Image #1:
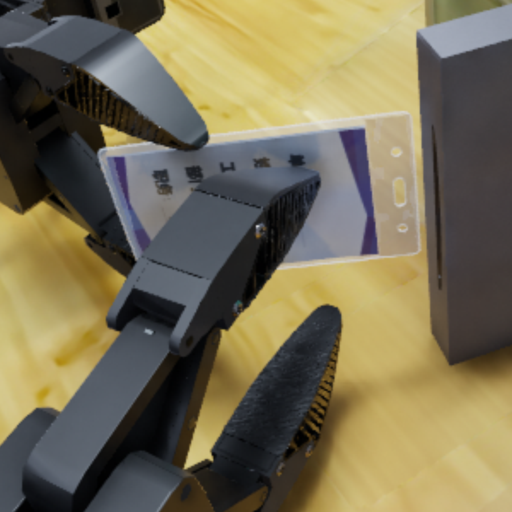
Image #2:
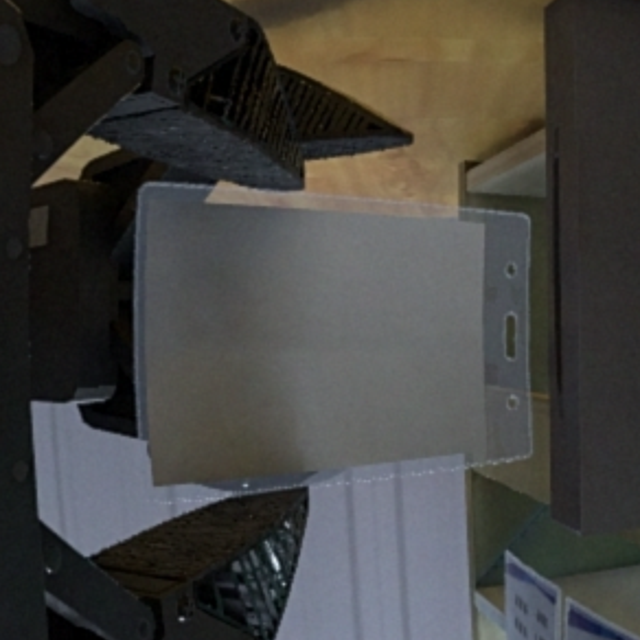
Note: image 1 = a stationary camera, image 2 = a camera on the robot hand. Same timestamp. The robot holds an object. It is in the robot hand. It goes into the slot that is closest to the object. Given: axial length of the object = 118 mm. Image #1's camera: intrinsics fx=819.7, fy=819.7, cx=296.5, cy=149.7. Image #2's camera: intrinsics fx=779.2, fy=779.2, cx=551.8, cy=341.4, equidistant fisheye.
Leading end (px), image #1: [417, 188]
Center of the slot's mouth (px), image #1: [438, 217]
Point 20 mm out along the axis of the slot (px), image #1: [392, 231]
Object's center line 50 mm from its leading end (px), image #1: [290, 203]
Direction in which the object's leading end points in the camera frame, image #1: [0.99, -0.12, -0.07]
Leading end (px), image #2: [530, 336]
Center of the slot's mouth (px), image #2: [556, 271]
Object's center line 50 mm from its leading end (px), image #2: [386, 338]
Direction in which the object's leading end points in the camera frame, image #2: [0.75, -0.02, 0.66]
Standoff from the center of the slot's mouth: 0.009 m
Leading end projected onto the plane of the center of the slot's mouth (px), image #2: [555, 335]
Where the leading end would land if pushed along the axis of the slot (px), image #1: [438, 182]
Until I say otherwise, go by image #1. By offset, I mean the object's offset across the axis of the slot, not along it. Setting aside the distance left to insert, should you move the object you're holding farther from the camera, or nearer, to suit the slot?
Farther
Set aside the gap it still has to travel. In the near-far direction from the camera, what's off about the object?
It's too near the camera.
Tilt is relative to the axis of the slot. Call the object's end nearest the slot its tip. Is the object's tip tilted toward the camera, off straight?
Yes.
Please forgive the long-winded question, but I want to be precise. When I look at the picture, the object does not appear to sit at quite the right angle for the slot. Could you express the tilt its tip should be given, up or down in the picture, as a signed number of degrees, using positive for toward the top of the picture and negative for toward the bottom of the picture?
+11°
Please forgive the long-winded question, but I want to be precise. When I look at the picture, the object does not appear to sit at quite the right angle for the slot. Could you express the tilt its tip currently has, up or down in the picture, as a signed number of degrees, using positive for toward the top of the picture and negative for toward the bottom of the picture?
-11°
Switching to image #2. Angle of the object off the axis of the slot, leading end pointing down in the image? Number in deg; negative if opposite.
1
